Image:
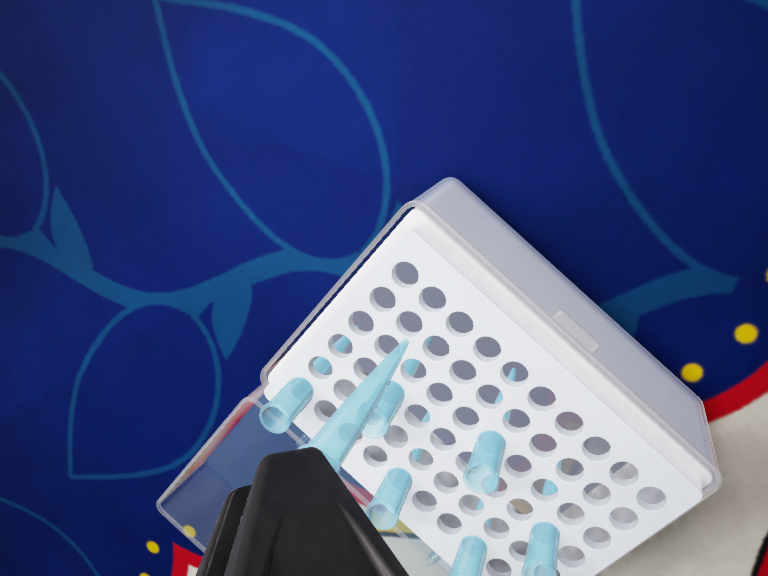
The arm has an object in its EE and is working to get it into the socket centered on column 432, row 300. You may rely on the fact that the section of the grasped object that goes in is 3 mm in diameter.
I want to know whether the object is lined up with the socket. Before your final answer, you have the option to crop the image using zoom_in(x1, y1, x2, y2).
zoom_in(330, 250, 530, 450)
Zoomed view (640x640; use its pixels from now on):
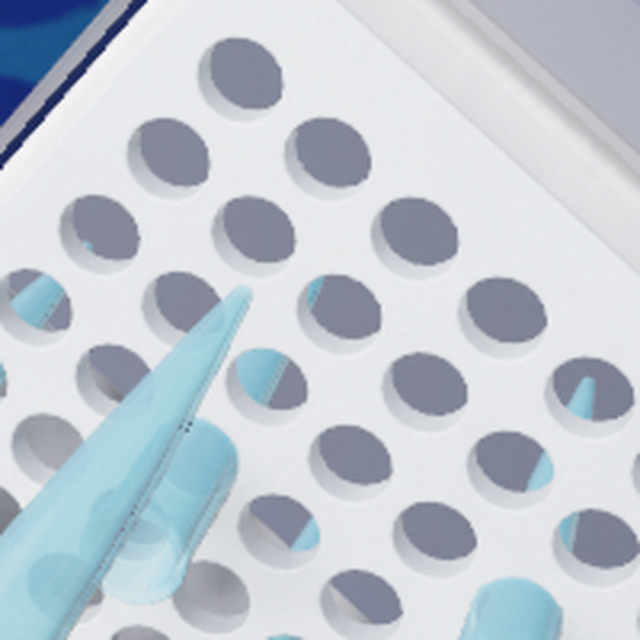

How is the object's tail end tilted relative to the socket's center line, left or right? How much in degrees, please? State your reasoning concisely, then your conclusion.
Leading end at (244, 293)
30 mm back along its center line: (101, 491)
If it were straight, that would be at (114, 474)
The difference has a component of 13.8 px left
At about 15.15 px/mm, that's 13.8 / 15.15 = 0.9 mm
Its tail end leans asin(0.9 / 30) = 2° that way, so its leading end points right
So: 2 degrees left

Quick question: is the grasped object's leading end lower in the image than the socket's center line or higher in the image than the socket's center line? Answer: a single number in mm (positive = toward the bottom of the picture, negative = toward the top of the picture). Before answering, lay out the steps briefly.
Leading end at (244, 293), socket at (327, 160)
Gap along the axis ≈ 37.5 mm
Pushed straight in, it lands at (360, 131)
Its miss has a component of 32.7 px toward the top of the picture
Scale that way ≈ 10.66 px/mm
Offset = 32.7 / 10.66 = 3.1 mm
So: -3.1

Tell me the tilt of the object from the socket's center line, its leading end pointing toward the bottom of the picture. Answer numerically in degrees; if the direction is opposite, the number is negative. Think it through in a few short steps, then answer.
Leading end at (244, 293)
30 mm back along its center line: (101, 491)
If it were straight, that would be at (114, 474)
The difference has a component of 19.6 px toward the bottom of the picture
At about 14.16 px/mm, that's 19.6 / 14.16 = 1.4 mm
Its tail end leans asin(1.4 / 30) = 3° that way, so its leading end points toward the top of the picture
So: -3

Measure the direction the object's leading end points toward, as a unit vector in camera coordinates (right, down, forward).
[0.33, -0.36, 0.88]

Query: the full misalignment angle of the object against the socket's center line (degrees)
3
